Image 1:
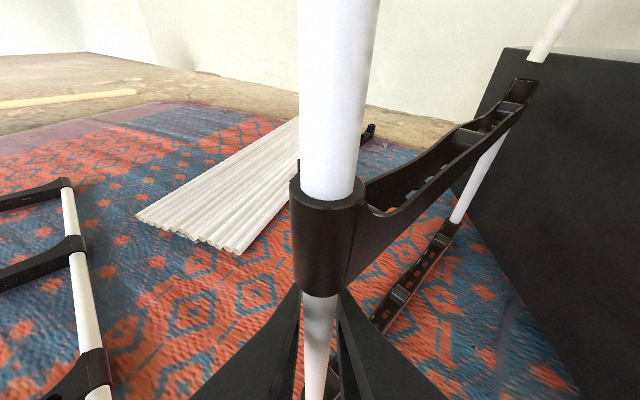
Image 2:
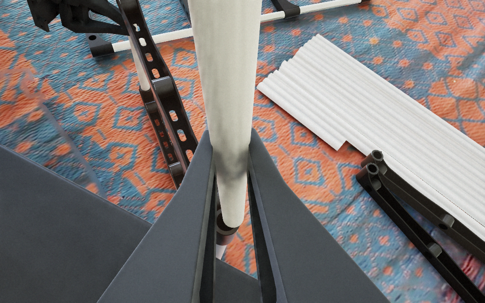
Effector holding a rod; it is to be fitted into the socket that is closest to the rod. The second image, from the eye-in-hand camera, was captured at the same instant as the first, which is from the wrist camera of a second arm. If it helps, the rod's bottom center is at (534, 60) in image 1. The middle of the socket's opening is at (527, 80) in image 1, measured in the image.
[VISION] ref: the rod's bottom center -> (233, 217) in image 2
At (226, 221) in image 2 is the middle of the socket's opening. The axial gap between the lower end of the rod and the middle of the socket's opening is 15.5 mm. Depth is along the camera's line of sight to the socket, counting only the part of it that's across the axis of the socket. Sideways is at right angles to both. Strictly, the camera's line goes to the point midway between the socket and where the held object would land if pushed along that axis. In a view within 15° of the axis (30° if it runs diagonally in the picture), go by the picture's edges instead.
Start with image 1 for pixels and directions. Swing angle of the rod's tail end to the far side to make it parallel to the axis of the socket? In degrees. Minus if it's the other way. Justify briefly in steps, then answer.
If it were straight, the rod would be seen about 86° from end-on
It's seen about 85° from end-on
Its tail end leans 86 - 85 = 1° to the near side, so its bottom points to the far side
Final answer: 1
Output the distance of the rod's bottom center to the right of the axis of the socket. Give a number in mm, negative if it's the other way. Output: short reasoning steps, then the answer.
Bottom at (534, 60), socket at (527, 80)
Gap along the axis ≈ 15.5 mm
Pushed straight in, it lands at (524, 79)
Its miss has a component of 2.6 px left
Scale that way ≈ 1.26 px/mm
Offset = 2.6 / 1.26 = 2.1 mm
Final answer: -2.1
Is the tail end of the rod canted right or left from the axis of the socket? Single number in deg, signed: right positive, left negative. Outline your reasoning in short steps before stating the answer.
Bottom at (534, 60)
30 mm back along its center line: (559, 20)
If it were straight, that would be at (555, 20)
The difference has a component of 4.8 px right
At about 1.5 px/mm, that's 4.8 / 1.5 = 3.2 mm
Its tail end leans asin(3.2 / 30) = 6° that way, so its bottom points left
Final answer: 6
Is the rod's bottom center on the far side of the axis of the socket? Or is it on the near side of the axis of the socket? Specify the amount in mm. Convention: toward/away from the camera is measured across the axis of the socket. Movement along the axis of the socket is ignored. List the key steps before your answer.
Image 1: bottom at (534, 60), socket at (527, 80)
Image 2: bottom at (233, 217), socket at (226, 221)
Let g be the gap along the axis, d the offset away from image 1's camera, and s the offset to the right in image 1
s ≈ -2.1 mm
In image 1 it looks 15.8 mm out along the axis: 0.99 g + 0.11 d = 15.8
In image 2 it looks 3.6 mm out along the axis: 0.28 g - 0.68 d - 0.68 s = 3.6
Solving: g = 15.6 mm, d = 3.2 mm
Final answer: 3.2 mm to the far side
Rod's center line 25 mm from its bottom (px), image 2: (232, 205)
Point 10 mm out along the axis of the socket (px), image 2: (227, 216)
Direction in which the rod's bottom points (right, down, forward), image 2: [-0.02, 0.45, 0.89]
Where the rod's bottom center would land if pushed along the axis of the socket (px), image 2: (231, 223)
